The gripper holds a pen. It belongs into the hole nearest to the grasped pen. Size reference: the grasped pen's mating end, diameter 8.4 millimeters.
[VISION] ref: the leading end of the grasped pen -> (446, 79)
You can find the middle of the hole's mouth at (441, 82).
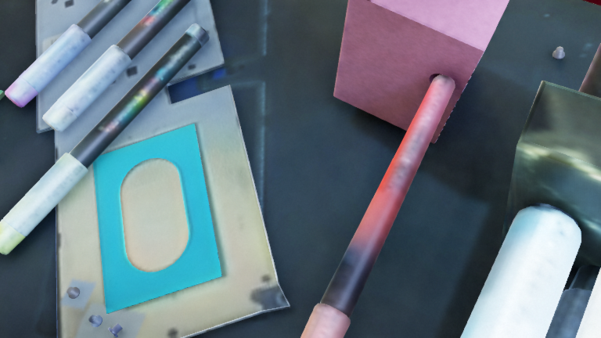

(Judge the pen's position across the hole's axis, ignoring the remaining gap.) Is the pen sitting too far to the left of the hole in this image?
No

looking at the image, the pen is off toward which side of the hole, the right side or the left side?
the right side

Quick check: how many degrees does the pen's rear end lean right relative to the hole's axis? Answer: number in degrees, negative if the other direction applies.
1

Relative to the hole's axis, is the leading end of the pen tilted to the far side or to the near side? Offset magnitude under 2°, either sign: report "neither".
neither

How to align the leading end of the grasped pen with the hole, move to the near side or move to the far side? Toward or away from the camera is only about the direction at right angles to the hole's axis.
far side

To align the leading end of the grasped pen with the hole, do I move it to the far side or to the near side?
far side

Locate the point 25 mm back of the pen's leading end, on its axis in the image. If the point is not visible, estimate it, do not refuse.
(418, 137)

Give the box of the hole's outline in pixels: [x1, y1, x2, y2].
[429, 73, 454, 91]

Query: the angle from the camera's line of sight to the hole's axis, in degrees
56

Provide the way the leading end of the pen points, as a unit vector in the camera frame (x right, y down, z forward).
[0.45, -0.81, 0.37]

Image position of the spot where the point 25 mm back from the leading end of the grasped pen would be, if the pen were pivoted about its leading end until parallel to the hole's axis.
(417, 136)

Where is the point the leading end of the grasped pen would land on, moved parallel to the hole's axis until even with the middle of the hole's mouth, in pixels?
(447, 76)
